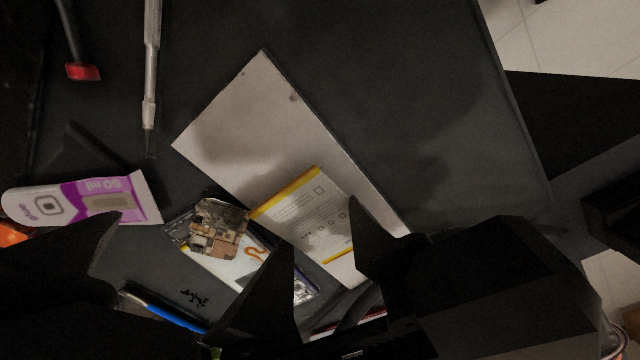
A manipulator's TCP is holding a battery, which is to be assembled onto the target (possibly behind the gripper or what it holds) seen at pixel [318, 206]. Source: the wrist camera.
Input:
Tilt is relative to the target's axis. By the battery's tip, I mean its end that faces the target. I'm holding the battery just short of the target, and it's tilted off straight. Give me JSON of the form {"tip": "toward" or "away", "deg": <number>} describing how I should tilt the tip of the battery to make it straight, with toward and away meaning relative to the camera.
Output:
{"tip": "away", "deg": 8}
